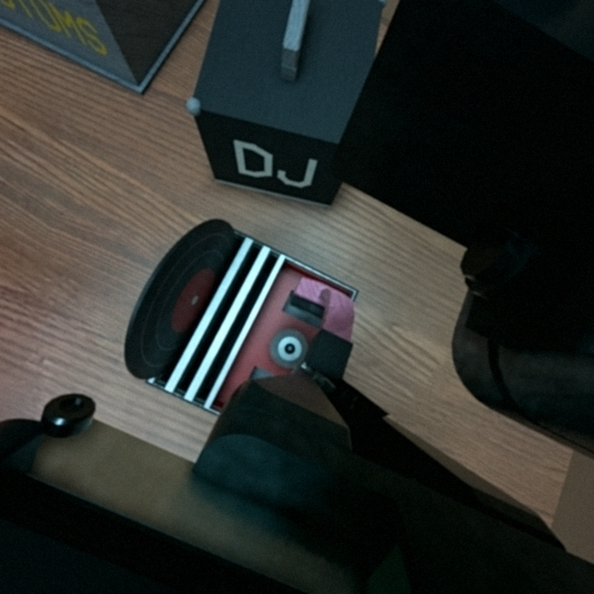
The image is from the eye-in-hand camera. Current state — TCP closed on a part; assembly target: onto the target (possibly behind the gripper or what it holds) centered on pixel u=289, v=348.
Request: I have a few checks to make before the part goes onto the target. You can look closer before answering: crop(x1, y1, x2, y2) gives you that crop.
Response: crop(200, 260, 410, 470)
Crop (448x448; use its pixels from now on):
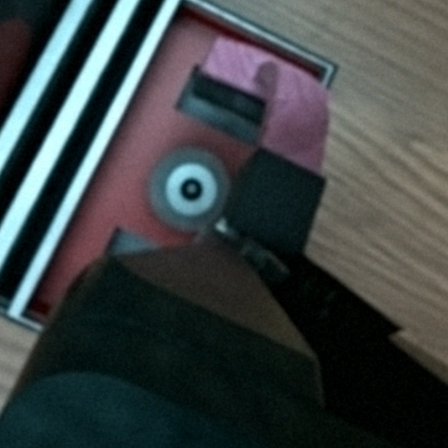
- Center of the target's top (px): (191, 189)
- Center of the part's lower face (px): (199, 194)
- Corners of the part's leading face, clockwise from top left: (235, 57), (283, 81), (162, 335), (112, 312)
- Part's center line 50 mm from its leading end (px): (212, 221)
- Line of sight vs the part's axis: 10 deg
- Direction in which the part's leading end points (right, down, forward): [-0.09, 0.04, 1.00]
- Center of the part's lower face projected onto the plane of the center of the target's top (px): (191, 189)
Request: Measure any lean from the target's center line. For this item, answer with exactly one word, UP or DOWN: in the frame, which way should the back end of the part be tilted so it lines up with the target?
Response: UP
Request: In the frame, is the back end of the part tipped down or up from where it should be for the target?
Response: down
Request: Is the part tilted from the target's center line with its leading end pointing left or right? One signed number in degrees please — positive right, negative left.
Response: 1
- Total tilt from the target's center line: 5 deg
